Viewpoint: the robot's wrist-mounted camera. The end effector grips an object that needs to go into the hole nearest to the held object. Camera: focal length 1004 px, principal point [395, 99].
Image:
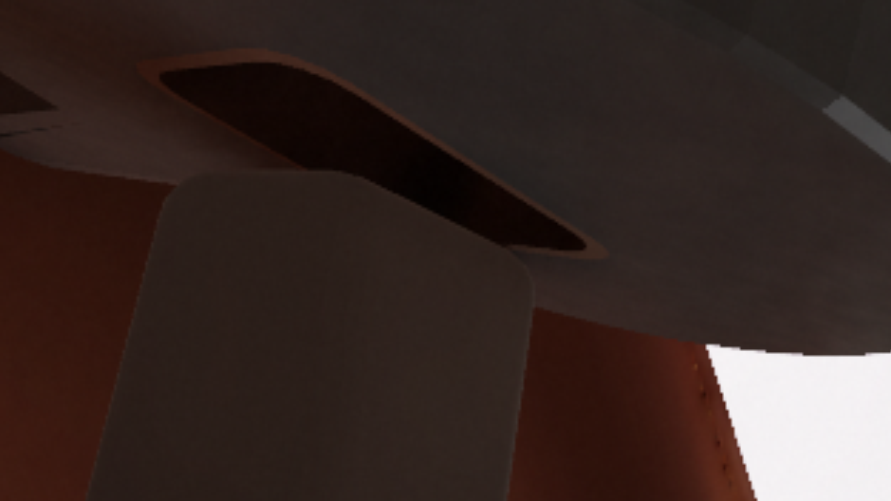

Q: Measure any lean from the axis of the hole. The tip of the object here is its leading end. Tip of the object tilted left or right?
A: Left

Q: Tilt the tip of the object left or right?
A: Right

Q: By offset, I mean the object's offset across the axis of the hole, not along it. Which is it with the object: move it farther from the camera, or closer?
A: Move it closer to the camera, 6.1 mm.

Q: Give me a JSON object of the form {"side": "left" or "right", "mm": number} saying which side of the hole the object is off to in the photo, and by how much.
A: {"side": "right", "mm": 0.8}

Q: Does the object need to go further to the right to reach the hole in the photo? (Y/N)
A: N
